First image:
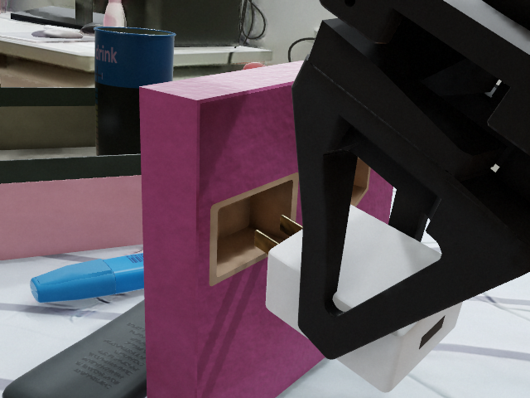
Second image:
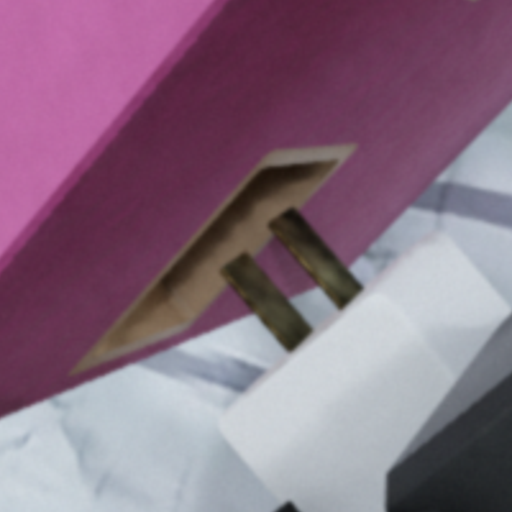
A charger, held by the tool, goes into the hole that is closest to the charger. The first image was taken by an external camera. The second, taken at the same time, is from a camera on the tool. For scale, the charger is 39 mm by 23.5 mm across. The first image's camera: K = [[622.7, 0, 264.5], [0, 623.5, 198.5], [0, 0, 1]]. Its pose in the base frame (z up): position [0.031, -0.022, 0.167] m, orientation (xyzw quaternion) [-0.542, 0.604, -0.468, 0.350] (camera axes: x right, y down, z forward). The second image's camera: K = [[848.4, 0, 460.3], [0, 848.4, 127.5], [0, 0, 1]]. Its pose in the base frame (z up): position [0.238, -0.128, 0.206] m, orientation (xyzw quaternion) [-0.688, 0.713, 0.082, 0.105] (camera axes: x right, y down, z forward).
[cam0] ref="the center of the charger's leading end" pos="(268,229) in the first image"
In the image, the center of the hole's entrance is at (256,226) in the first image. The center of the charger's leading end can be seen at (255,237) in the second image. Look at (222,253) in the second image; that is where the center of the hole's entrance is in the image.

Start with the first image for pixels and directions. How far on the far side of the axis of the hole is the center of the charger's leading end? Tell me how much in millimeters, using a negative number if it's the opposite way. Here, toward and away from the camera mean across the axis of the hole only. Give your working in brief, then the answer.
The first image: leading end at (268,229), hole at (256,226)
The second image: leading end at (255,237), hole at (222,253)
Let g be the gap along the axis, d the offset away from the first image's camera, and s the offset downward in the first image
s ≈ -0.3 mm
In the first image it looks 4.2 mm out along the axis: 0.83 g + 0.56 d = 4.2
In the second image it looks 5.2 mm across the axis (right is positive): 1.0 d + 0.03 s = 5.2
Solving: g = 1.5 mm, d = 5.2 mm
=> 5.2
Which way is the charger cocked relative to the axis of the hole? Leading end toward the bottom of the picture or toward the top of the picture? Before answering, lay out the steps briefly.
Leading end at (268,229)
50 mm back along its center line: (388,304)
If it were straight, that would be at (400,277)
The difference has a component of 29.6 px toward the bottom of the picture
At about 3.35 px/mm, that's 29.6 / 3.35 = 8.8 mm
Its back end leans asin(8.8 / 50) = 10° that way, so its leading end points toward the top of the picture
=> up
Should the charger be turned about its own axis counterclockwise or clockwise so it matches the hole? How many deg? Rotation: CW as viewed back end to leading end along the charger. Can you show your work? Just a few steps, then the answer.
Across its leading end, its midline runs from (254,238) to (282,221)
Matched to the hole, that would run from (254,234) to (281,224)
So it's rolled about 11° counterclockwise
=> clockwise, 11°
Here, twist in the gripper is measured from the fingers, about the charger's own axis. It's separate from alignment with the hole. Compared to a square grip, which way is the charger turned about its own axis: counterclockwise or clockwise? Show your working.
Across its leading end, its midline runs from (254,238) to (282,221)
Square in the fingers, that would run from (254,233) to (281,225)
So it's rolled about 16° counterclockwise
=> counterclockwise
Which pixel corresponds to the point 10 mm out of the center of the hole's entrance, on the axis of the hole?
(280,234)
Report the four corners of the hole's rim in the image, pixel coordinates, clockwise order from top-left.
(217,208), (293,178), (289,240), (216,278)
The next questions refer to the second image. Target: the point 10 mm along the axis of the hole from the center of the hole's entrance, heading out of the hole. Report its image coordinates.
(263,303)
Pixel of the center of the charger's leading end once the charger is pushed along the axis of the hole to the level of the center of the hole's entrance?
(249,230)
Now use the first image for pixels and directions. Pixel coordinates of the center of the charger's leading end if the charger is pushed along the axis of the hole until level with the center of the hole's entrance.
(265,228)
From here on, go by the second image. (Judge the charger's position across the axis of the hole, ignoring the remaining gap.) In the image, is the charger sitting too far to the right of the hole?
Yes
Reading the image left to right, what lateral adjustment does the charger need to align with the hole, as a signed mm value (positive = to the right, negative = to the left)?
-5.2 mm
